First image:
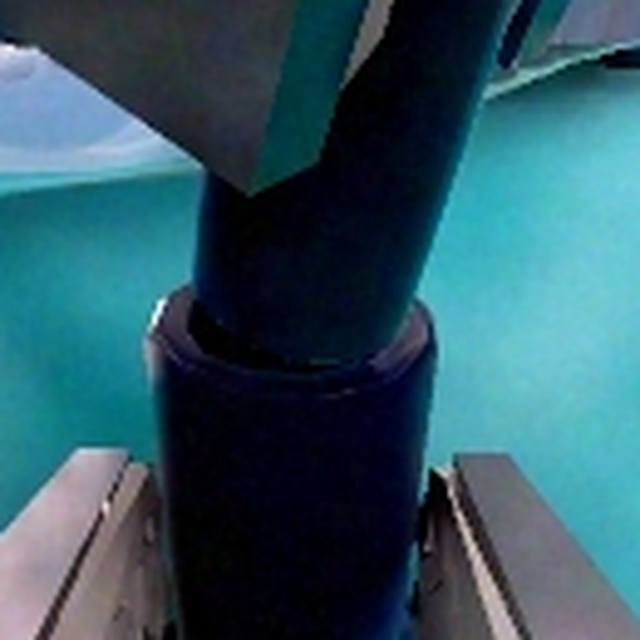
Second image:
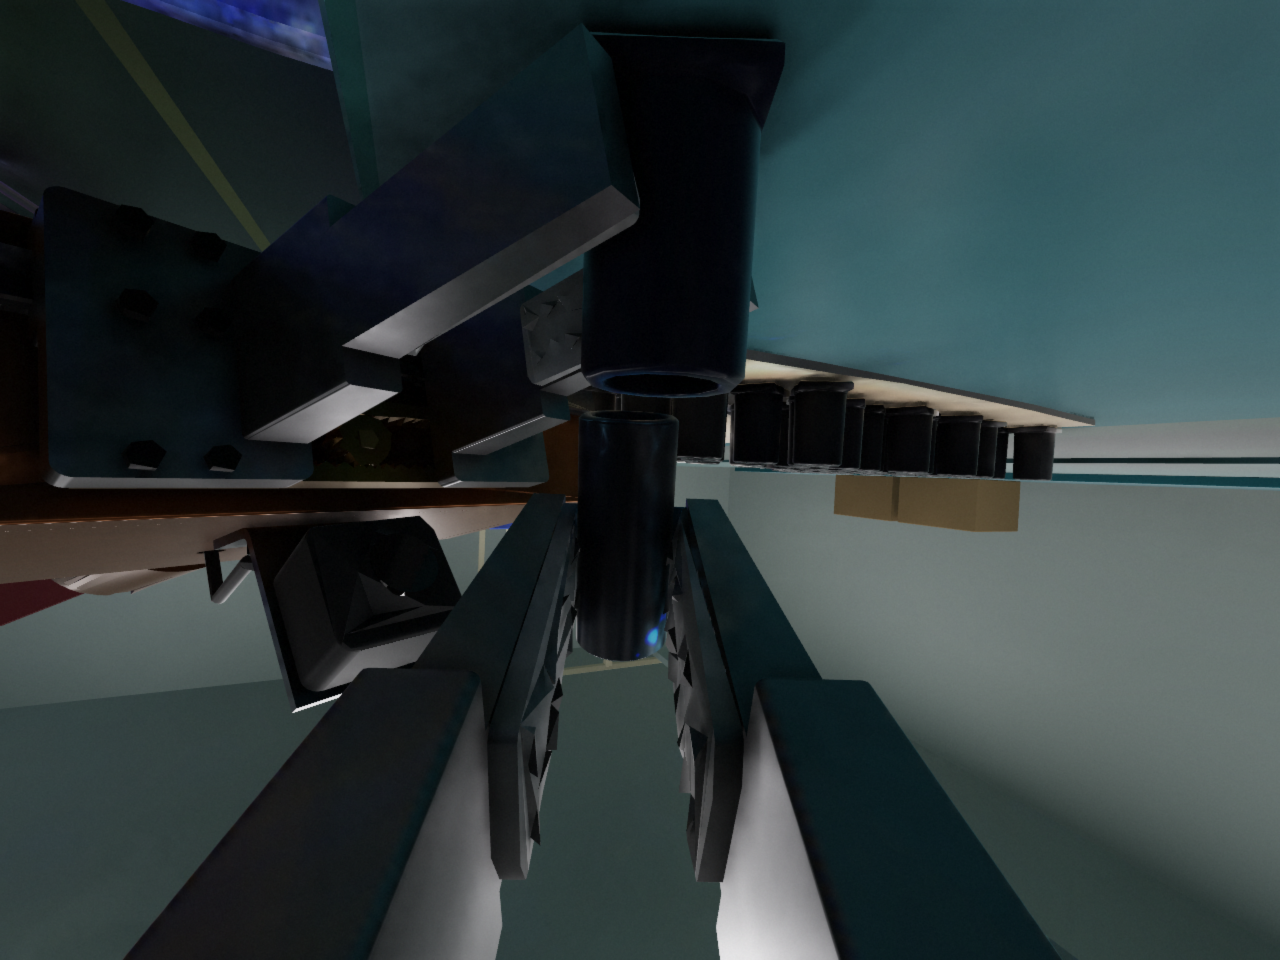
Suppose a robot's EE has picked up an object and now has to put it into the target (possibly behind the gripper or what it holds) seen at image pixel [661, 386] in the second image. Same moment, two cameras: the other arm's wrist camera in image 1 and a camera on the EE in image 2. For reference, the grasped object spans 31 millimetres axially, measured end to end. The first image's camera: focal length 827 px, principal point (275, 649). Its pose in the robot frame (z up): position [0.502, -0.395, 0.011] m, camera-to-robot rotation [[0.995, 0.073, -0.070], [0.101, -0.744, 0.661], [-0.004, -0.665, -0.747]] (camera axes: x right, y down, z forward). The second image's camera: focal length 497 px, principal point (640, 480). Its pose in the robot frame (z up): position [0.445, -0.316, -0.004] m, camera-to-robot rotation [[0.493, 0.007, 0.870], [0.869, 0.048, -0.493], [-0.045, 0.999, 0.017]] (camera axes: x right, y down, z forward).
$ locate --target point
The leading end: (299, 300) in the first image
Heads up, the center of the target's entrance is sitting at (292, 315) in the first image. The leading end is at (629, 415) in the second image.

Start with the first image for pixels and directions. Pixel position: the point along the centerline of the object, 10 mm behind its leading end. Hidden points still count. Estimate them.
(340, 112)

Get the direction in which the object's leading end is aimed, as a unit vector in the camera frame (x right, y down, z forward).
[-0.17, 0.56, 0.81]

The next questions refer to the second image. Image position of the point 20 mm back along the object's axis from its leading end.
(623, 564)

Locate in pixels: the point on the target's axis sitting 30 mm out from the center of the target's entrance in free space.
(649, 636)

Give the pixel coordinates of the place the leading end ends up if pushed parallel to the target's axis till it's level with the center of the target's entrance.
(630, 388)

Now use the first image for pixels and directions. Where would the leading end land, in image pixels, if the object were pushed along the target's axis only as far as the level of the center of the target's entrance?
(298, 353)

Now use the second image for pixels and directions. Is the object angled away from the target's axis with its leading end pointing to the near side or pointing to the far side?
near side

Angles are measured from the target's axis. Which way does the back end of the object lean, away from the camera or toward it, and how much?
Away from the camera, 12 degrees.

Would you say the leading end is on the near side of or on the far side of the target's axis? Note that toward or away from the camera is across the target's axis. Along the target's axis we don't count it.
far side

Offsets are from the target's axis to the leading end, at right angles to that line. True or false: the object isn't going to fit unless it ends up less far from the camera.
True

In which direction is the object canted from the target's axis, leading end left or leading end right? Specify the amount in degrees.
0°

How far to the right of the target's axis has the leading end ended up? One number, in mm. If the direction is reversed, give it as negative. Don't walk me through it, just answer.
-3.7
